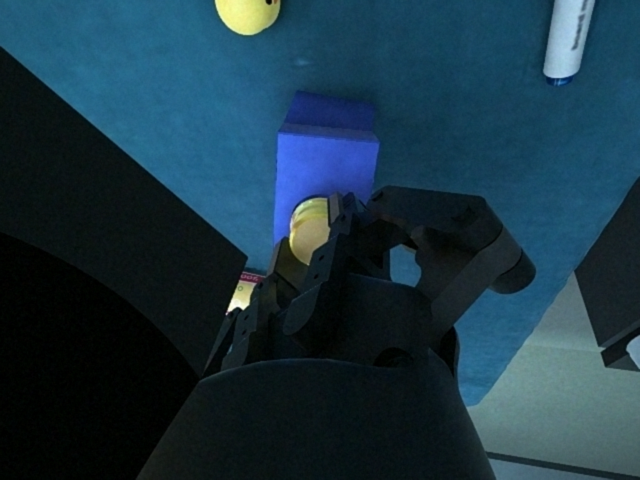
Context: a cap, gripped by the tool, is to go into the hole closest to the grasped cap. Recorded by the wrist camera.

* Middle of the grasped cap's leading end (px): [319, 224]
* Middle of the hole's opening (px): [319, 221]
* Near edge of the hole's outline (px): [319, 193]
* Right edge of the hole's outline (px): [348, 221]
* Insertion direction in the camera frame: [0.00, -0.45, 0.89]
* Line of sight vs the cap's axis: 24.3 deg
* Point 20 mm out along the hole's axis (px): [319, 235]
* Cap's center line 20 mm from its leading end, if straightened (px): [319, 240]
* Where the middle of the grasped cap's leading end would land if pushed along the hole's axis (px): [319, 215]
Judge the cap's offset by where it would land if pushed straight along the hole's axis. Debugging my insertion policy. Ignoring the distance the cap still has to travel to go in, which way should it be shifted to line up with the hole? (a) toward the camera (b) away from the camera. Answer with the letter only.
b
